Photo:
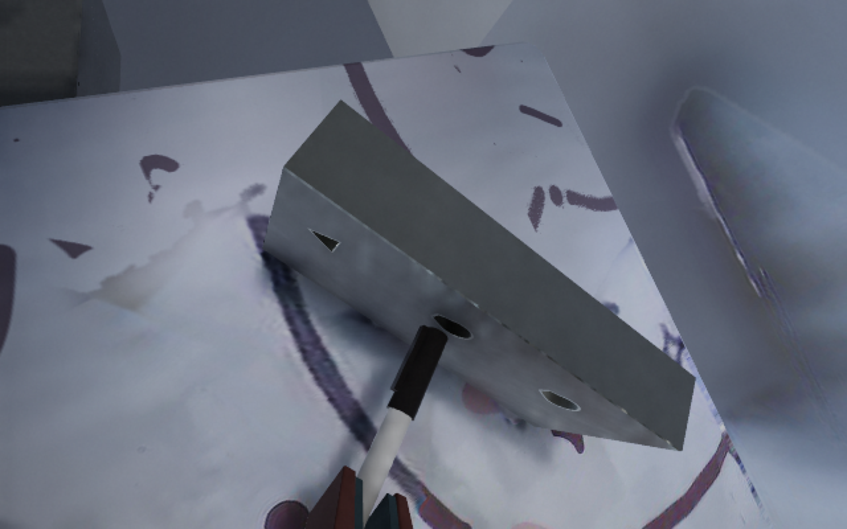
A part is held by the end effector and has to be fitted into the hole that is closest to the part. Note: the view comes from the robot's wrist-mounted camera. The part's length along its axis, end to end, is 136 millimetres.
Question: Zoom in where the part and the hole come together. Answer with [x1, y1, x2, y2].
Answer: [350, 260, 510, 420]
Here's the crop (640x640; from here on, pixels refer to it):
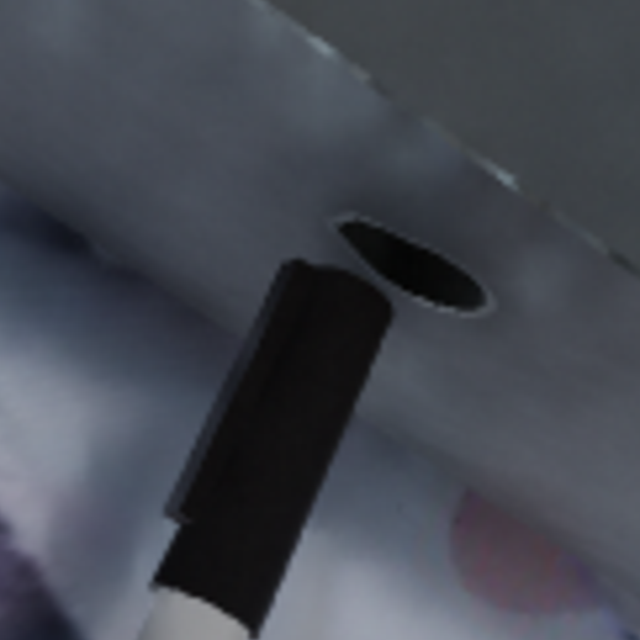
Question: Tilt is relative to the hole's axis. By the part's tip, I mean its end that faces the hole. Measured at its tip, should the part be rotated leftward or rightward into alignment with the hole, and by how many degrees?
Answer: Rightward, 2°
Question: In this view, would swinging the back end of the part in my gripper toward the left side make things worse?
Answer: No
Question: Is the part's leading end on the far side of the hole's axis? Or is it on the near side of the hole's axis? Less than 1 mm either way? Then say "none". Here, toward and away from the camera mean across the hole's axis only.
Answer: near side
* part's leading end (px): (342, 283)
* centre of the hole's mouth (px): (410, 266)
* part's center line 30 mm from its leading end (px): (213, 565)
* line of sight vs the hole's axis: 71°
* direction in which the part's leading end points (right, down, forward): [0.41, -0.77, 0.49]
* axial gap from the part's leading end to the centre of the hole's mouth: 6 mm
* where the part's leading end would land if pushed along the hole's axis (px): (366, 236)
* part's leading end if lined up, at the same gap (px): (387, 314)
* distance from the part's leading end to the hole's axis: 6 mm
